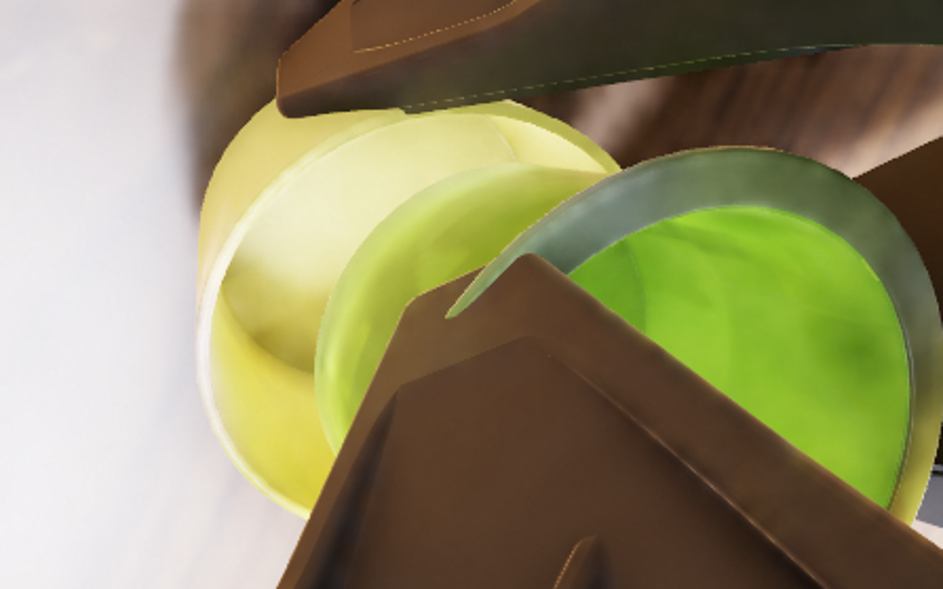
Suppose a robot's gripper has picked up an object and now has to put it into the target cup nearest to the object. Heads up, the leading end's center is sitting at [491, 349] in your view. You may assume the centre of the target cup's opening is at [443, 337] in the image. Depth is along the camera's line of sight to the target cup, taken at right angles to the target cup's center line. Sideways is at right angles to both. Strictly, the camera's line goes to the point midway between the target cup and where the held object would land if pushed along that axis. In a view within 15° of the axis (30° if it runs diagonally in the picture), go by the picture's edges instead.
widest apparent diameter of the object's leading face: 381 px
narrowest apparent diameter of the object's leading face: 315 px
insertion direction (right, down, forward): [-0.37, -0.51, 0.78]
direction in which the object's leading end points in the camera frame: [-0.50, -0.37, 0.78]
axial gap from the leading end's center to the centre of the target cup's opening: 6.9 mm
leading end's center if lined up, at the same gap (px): [463, 368]
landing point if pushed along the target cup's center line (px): [470, 319]
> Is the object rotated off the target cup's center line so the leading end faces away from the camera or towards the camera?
away
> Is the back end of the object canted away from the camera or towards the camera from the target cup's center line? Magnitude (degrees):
towards, 2°
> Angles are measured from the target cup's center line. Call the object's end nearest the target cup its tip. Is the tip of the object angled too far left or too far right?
Too far left
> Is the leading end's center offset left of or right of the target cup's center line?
right
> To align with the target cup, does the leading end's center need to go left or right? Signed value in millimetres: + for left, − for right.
3.5
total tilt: 11°
